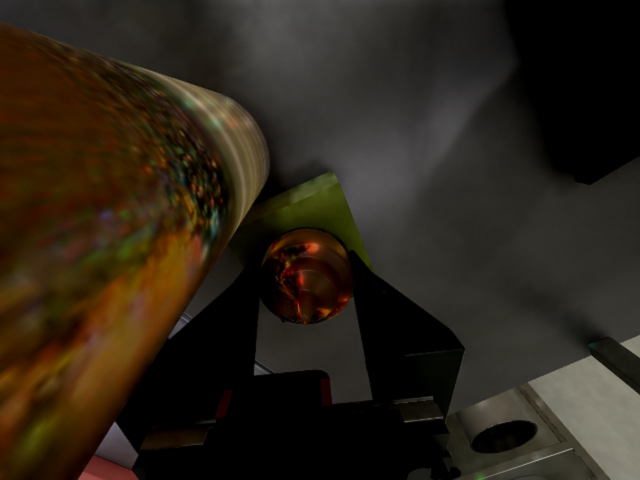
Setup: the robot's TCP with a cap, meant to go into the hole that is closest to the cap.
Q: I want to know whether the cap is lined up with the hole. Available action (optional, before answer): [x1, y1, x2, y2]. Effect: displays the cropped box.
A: [200, 190, 360, 350]
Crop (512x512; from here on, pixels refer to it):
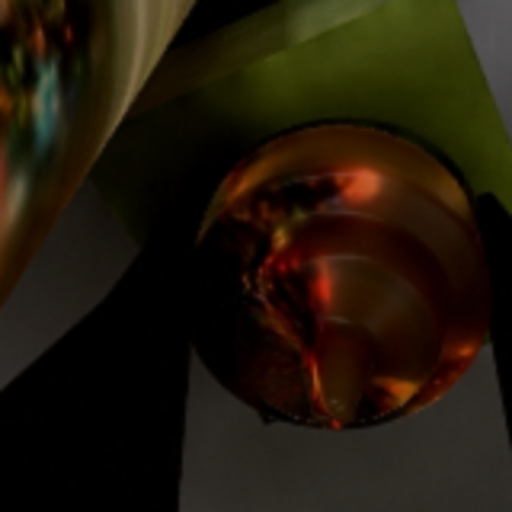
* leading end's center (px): [340, 253]
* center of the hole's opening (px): [346, 242]
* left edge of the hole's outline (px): [207, 245]
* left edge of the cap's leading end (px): [201, 256]
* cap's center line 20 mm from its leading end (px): [339, 308]
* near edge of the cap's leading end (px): [338, 123]
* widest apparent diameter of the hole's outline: 275 px
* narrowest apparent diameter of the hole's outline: 230 px
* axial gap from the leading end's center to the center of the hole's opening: 4.5 mm
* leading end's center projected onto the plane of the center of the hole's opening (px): [340, 241]
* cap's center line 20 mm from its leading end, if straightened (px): [341, 315]
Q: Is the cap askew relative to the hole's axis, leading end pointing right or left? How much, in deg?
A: right, 1 deg
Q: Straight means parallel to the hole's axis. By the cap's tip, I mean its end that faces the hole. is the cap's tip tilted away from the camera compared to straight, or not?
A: yes
